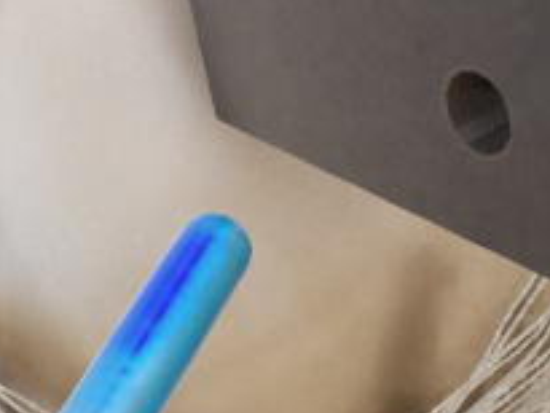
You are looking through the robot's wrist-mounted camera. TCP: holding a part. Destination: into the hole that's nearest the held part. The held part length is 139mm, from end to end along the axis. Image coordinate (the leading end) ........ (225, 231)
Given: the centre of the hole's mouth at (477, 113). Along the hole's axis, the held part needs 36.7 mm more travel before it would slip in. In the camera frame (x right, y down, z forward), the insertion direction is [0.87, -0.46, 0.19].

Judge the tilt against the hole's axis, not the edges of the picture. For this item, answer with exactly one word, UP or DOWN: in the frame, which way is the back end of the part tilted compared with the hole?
DOWN

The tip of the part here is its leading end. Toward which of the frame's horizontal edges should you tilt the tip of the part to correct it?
Toward the bottom edge

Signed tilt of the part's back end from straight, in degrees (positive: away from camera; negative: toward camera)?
-20°

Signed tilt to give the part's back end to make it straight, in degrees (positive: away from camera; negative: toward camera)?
+20°
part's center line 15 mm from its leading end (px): (167, 322)
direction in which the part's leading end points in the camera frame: [0.50, -0.73, 0.47]
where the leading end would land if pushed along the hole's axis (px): (468, 103)
